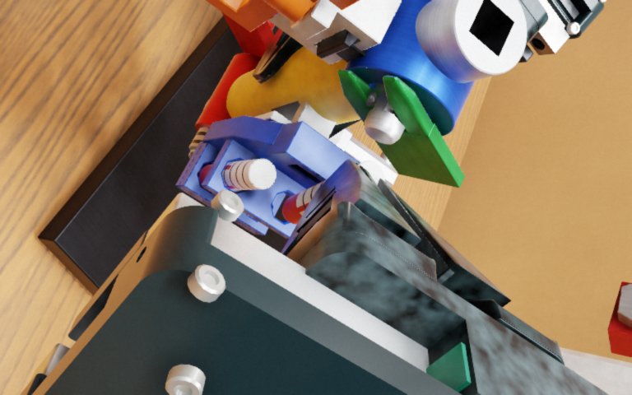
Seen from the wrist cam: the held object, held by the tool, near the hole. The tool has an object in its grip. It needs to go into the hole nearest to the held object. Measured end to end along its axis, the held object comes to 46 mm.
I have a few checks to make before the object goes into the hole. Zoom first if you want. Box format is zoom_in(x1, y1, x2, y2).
zoom_in(230, 160, 330, 260)
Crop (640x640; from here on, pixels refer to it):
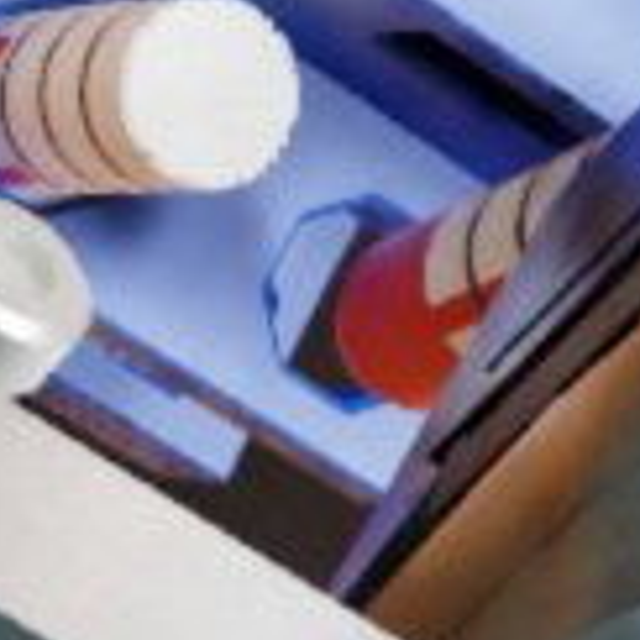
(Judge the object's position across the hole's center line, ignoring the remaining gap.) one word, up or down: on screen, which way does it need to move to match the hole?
up
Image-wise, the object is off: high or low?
Low
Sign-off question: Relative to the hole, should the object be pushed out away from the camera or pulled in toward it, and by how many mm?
Out away from the camera, 2.6 mm
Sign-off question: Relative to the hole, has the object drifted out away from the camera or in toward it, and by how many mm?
In toward the camera, 2.6 mm
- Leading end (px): (395, 335)
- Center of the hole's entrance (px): (360, 303)
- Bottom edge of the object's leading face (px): (400, 413)
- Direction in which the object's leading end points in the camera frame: [-0.48, 0.22, 0.85]
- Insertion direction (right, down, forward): [-0.49, 0.00, 0.87]
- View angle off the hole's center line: 27 deg
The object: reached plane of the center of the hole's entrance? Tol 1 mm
No
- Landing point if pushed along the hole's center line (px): (314, 332)
